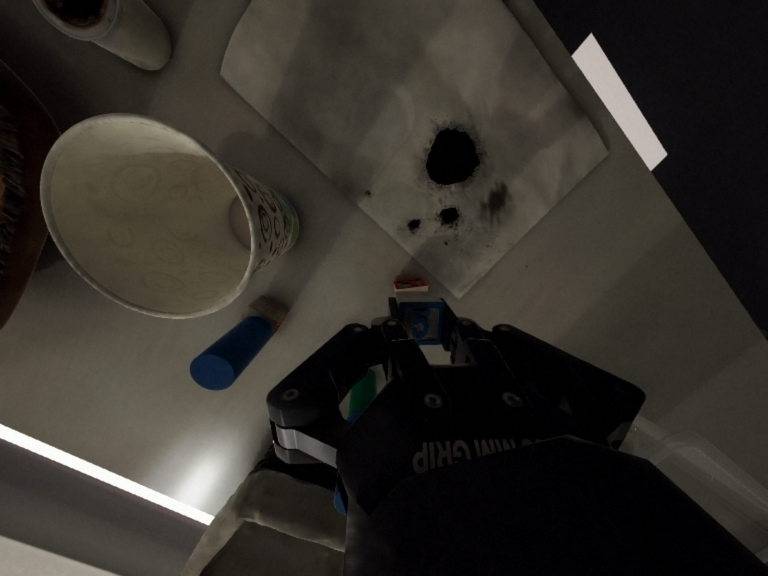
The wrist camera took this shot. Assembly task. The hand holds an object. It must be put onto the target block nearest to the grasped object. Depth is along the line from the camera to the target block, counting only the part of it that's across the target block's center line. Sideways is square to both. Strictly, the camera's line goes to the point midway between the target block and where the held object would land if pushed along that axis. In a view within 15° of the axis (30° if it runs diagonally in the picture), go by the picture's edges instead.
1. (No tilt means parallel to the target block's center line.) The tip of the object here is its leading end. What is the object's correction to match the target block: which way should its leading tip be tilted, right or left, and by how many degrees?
Right, 3 degrees
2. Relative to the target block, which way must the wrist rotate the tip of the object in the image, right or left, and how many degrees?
Right, 3 degrees
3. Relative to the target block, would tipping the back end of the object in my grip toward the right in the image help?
No
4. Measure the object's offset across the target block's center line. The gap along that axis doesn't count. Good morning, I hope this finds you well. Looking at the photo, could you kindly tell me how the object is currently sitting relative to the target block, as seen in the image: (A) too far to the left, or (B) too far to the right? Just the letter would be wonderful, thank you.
A
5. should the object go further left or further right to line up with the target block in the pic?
further right
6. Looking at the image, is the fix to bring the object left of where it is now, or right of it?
The fix is to bring it right.
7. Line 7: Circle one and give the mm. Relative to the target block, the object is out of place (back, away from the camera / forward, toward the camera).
Forward, toward the camera, 7.8 mm
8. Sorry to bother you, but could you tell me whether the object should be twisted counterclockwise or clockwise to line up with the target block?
Counterclockwise
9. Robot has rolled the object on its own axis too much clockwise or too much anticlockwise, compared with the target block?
clockwise
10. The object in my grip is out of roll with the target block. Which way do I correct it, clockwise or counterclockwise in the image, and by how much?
Counterclockwise, by 8°.
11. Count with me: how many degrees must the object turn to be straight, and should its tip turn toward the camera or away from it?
5 degrees, toward the camera.
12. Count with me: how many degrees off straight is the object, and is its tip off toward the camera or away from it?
5 degrees, away from the camera.
